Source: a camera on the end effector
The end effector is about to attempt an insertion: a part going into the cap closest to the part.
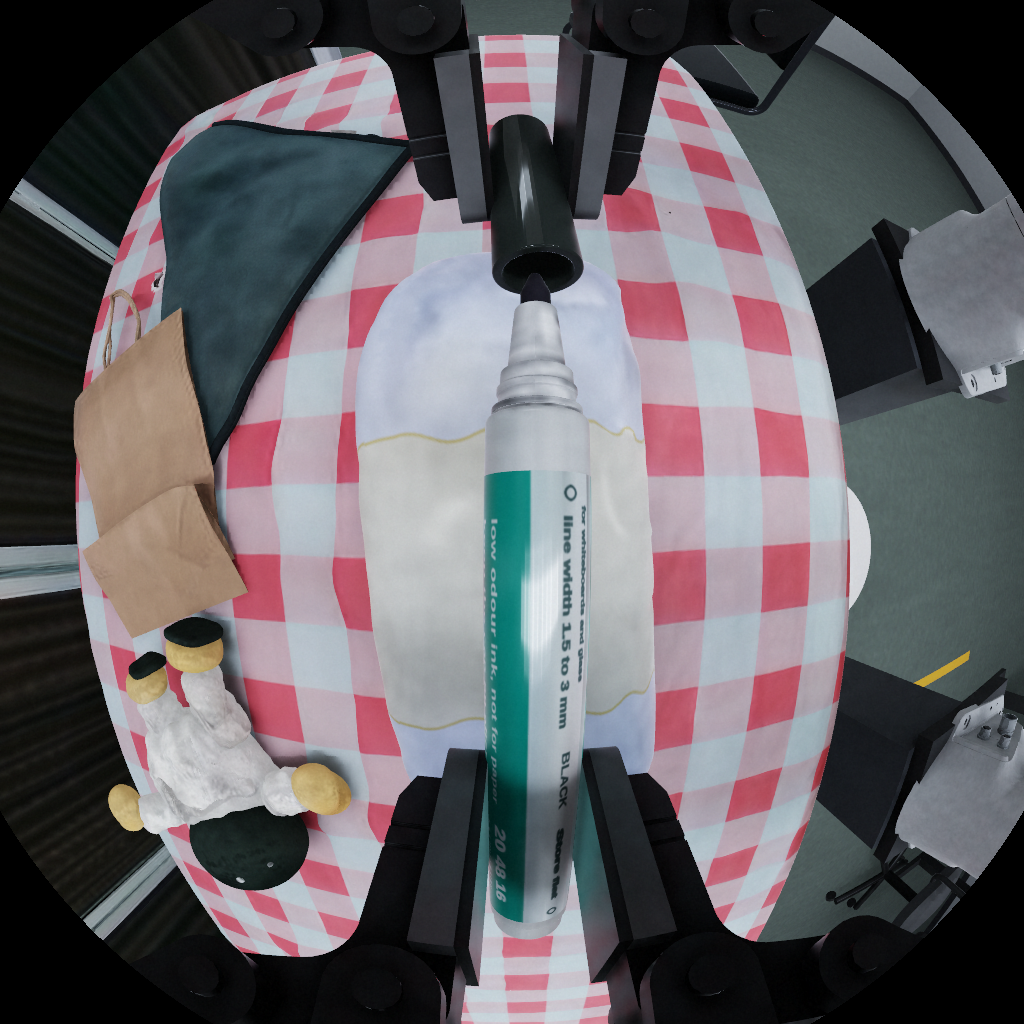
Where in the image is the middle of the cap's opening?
(538, 273)

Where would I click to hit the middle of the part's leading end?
(535, 275)

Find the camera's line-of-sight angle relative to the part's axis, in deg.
54

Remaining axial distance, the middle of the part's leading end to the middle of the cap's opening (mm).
1.7 mm

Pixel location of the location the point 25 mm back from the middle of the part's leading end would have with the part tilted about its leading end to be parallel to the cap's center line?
(549, 410)

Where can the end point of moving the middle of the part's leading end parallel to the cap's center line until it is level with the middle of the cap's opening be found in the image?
(534, 267)

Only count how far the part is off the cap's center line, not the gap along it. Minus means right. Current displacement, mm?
0.6 mm

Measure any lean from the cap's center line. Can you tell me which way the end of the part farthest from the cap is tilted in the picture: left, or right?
Left

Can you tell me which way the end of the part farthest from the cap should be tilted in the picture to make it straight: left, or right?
Right

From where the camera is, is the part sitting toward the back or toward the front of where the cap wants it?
front

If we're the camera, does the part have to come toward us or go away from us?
away from us

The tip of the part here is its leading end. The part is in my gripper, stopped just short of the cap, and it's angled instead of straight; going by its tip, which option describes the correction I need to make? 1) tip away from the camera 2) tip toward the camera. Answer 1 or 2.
2
